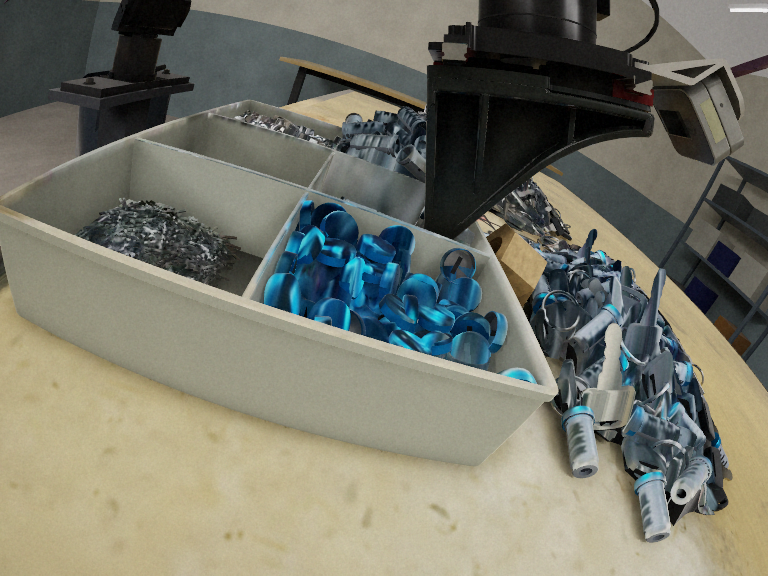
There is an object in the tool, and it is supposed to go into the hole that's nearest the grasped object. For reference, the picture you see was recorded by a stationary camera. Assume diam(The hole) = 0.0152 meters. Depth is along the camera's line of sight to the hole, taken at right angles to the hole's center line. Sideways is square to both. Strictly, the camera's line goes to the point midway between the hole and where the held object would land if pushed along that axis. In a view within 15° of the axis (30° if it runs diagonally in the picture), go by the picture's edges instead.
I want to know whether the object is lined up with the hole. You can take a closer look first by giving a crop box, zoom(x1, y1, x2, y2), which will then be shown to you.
zoom(420, 170, 540, 290)
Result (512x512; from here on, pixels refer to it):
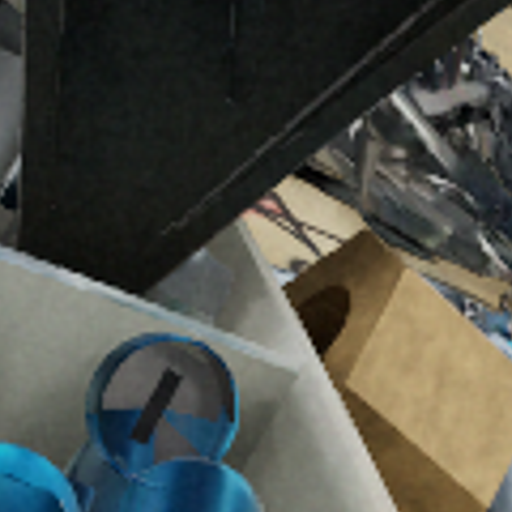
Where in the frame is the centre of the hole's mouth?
(307,333)
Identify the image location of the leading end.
(211,310)
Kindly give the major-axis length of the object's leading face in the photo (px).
92 px
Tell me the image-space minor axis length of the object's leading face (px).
18 px
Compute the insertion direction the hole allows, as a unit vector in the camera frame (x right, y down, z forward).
[0.80, 0.54, 0.27]
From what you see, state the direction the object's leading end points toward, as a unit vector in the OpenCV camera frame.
[0.89, 0.46, 0.05]
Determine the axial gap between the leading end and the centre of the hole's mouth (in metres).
0.0113 m
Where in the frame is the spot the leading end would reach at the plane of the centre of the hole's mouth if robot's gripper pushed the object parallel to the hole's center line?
(275,363)
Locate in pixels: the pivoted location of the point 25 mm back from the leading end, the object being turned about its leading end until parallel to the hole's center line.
(58,189)
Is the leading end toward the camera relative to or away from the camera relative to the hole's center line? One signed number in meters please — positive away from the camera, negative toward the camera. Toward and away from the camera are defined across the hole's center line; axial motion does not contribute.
0.0019
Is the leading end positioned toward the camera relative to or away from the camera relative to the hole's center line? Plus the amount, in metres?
Away, 0.0019 m
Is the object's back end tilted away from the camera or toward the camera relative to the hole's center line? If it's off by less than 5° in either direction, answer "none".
Away
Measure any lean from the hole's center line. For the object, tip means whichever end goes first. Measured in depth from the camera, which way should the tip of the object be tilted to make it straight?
Away from the camera
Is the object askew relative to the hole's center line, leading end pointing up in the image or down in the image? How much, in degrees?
Up, 10°
